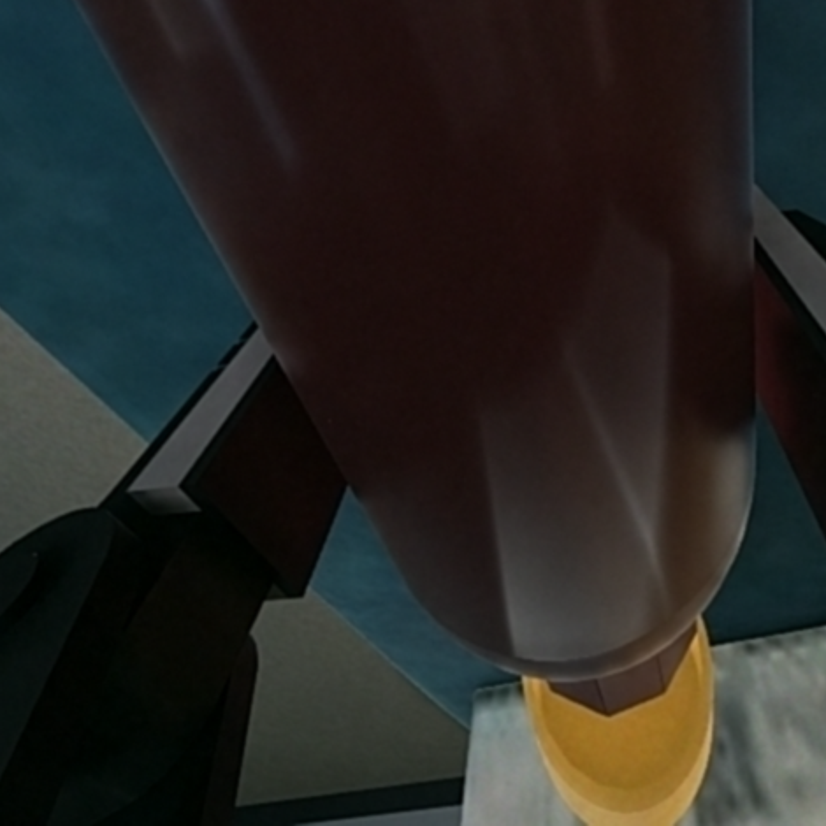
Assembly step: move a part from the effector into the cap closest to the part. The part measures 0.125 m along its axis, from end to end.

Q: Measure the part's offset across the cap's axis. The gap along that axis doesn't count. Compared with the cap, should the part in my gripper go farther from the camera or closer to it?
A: It should go farther from the camera.
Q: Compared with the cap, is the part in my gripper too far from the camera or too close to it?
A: It's too close to the camera.
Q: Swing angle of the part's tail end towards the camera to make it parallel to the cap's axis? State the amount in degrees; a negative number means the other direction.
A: -1
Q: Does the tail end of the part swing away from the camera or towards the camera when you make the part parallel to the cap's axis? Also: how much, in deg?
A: away, 1°
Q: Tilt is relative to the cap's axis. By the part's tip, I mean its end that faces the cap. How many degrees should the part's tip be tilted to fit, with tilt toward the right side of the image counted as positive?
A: -3°
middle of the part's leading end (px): [602, 565]
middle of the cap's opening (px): [612, 639]
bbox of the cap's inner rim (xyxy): [530, 539, 702, 788]
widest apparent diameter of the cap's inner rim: 251 px
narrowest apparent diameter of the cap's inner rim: 168 px
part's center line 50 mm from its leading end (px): [558, 387]
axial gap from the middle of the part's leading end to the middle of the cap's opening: 32 mm
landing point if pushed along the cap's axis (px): [614, 649]
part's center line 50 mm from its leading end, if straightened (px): [575, 380]
